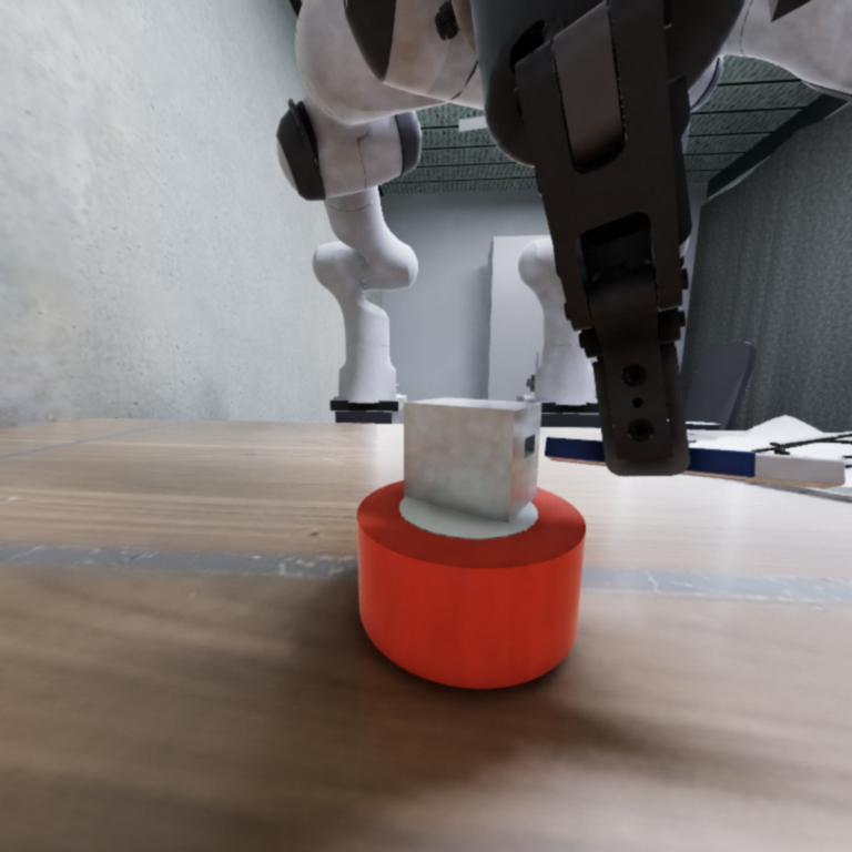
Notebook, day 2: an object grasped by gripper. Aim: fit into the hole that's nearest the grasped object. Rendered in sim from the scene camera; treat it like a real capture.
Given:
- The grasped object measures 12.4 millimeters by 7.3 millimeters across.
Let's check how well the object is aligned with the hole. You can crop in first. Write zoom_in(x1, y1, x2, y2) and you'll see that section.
zoom_in(500, 360, 630, 490)
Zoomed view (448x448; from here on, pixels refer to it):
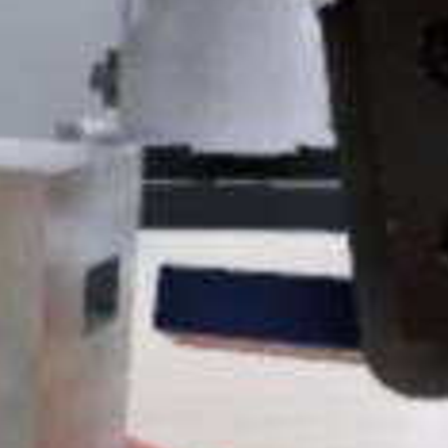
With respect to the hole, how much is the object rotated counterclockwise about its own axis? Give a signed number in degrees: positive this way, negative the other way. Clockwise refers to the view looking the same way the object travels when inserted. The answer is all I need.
-20.8
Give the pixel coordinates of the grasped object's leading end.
[167, 305]
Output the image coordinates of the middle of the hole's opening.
[101, 294]
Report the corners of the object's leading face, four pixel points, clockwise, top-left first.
[157, 262], [182, 284], [175, 346], [150, 328]
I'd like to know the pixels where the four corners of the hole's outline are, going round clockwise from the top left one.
[85, 269], [120, 252], [116, 318], [81, 340]
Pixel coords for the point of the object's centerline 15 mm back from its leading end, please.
[313, 318]
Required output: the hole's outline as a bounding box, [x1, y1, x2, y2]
[81, 252, 120, 340]
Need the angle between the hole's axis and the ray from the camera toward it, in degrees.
73.8 degrees
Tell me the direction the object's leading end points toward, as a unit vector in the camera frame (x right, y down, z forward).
[-0.83, -0.06, 0.55]
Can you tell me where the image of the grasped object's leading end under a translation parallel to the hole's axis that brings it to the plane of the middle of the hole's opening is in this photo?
[97, 296]
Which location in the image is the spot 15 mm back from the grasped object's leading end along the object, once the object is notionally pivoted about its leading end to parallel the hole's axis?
[312, 324]
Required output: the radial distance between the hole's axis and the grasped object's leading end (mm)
1.5 mm
